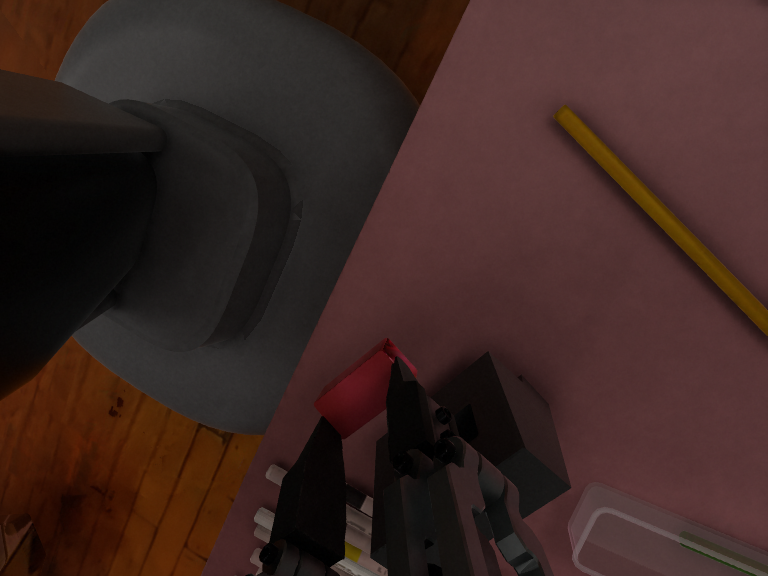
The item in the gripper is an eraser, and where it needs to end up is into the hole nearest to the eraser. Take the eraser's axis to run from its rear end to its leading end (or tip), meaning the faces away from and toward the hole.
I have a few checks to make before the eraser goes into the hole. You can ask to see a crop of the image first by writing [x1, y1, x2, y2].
[290, 320, 520, 550]
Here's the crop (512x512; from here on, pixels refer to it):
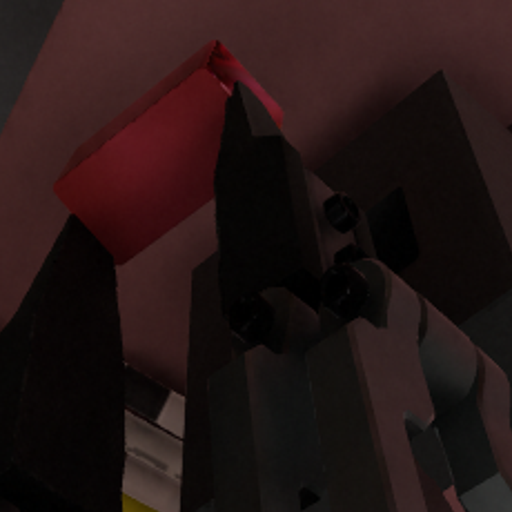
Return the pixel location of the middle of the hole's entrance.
(325, 283)
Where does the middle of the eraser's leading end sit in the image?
(203, 191)
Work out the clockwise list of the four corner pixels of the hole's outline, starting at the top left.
(245, 305), (401, 184), (420, 256), (247, 385)
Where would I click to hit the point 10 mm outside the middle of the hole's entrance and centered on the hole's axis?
(290, 255)
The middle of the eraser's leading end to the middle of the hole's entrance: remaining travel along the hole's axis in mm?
34.2 mm
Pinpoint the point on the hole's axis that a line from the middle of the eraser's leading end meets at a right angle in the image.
(201, 184)
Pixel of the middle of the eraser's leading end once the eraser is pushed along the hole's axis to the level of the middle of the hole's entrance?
(330, 291)
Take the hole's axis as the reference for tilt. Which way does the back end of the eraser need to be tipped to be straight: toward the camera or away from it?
The back end needs to be tipped toward the camera.
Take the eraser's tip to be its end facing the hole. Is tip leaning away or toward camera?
toward
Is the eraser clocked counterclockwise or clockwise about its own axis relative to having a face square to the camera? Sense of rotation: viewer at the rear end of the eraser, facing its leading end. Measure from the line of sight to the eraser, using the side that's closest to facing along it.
clockwise
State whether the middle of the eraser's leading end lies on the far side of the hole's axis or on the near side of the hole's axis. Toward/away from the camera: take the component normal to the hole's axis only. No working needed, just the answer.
near side
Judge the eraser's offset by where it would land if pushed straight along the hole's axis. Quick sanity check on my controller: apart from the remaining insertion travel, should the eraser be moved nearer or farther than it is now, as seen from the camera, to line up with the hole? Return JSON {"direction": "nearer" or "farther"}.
{"direction": "farther"}
